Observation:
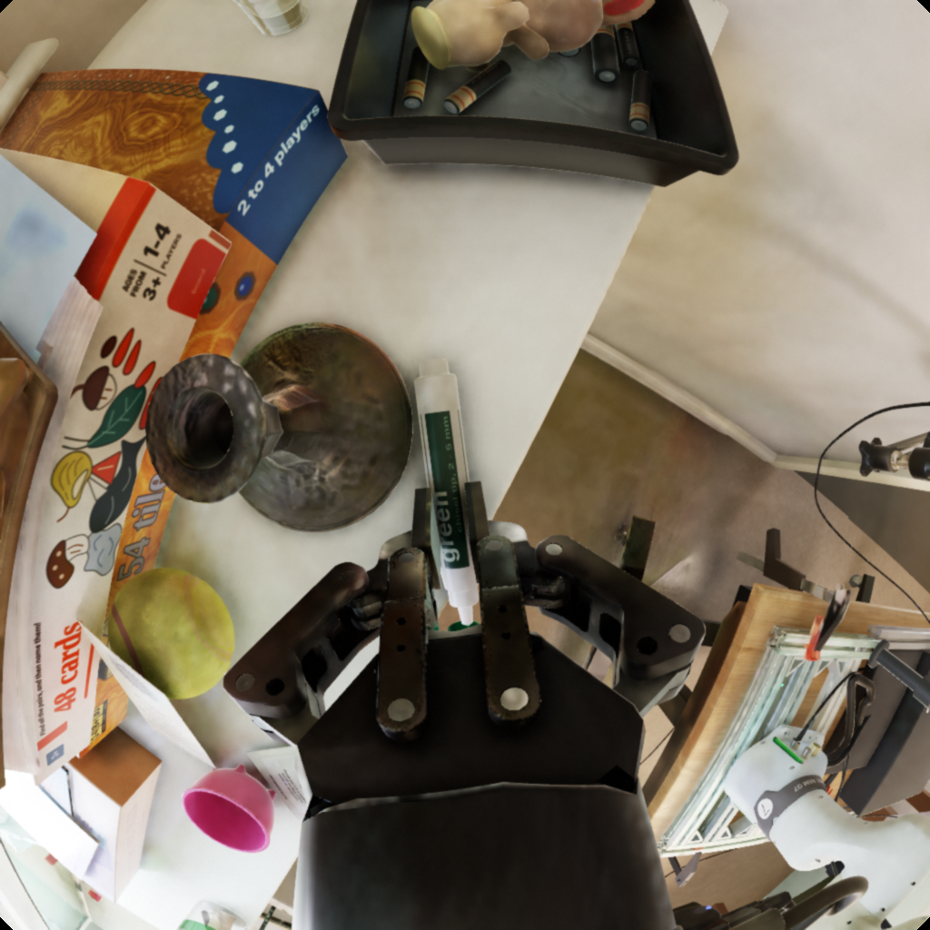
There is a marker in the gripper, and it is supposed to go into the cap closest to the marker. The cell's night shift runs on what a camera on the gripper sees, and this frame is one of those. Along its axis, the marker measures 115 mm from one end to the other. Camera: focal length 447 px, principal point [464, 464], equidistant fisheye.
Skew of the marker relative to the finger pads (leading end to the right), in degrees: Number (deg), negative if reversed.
0

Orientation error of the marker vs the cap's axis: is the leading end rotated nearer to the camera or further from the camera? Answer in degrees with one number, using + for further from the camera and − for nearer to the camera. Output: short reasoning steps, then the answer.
Leading end at [467, 626]
50 mm back along its center line: [453, 518]
If it were straight, that would be at [453, 517]
The difference has a component of 0.6 px nearer to the camera
At about 0.47 px/mm, that's 0.6 / 0.47 = 1.3 mm
Its rear end leans asin(1.3 / 50) = 1° that way, so its leading end points further from the camera
Answer: +1

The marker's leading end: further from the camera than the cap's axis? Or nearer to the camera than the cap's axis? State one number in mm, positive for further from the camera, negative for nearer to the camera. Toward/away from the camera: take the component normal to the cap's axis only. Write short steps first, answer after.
Leading end at [467, 626], cap at [463, 626]
Gap along the axis ≈ 1.2 mm
Pushed straight in, it lands at [468, 628]
Its miss has a component of 2.3 px nearer to the camera
Scale that way ≈ 0.94 px/mm
Offset = 2.3 / 0.94 = 2.4 mm
Answer: -2.4

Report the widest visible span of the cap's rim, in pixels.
29 px

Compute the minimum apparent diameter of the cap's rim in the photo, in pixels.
12 px

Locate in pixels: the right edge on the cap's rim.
[478, 624]

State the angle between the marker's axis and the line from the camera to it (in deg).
63 degrees

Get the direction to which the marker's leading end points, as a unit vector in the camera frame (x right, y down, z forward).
[0.12, 0.99, 0.11]

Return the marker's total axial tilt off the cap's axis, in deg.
2 degrees
